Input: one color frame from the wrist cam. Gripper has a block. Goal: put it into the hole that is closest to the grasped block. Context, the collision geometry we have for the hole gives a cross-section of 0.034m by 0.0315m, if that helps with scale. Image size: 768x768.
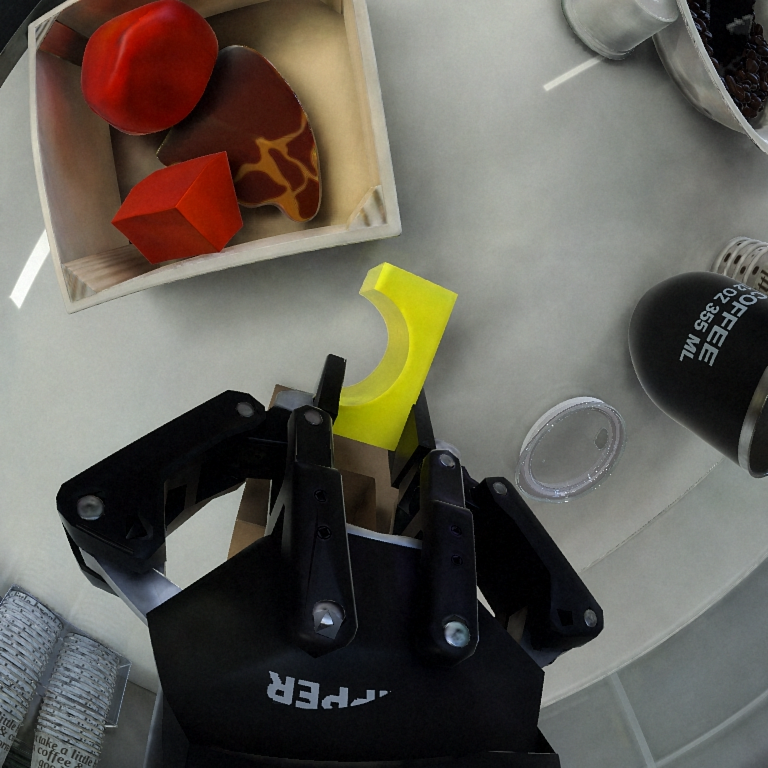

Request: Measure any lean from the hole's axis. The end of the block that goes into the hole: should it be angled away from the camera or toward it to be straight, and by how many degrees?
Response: Away from the camera, 17°
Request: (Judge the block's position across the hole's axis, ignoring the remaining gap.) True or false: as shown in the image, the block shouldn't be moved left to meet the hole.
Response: True
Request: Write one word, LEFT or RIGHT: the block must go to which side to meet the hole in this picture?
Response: RIGHT
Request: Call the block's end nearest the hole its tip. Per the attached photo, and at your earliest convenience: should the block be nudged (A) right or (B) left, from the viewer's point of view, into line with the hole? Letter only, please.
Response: A
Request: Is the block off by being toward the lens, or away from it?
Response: Away from the lens, 13 mm.
